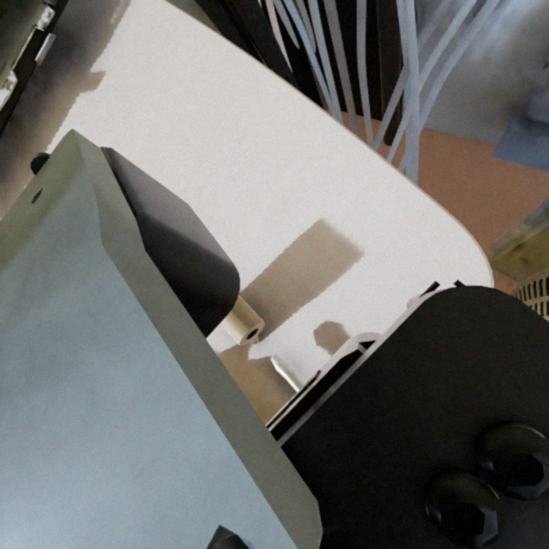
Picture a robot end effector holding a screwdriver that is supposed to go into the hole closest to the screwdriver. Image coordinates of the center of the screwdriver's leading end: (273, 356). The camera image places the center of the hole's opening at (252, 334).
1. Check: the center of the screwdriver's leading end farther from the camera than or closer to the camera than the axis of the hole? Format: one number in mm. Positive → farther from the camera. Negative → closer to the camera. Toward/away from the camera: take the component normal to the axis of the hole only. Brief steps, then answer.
Leading end at (273, 356), hole at (252, 334)
Gap along the axis ≈ 11.6 mm
Pushed straight in, it lands at (255, 337)
Its miss has a component of 4.6 px farther from the camera
Scale that way ≈ 0.64 px/mm
Offset = 4.6 / 0.64 = 7.2 mm
Answer: 7.2

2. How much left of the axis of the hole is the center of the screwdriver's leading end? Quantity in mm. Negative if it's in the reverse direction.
-0.1
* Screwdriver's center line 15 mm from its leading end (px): (297, 384)
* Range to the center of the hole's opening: 13.2 cm
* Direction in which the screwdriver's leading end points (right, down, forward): [-0.66, -0.65, 0.36]
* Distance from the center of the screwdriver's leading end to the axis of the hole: 7.2 mm
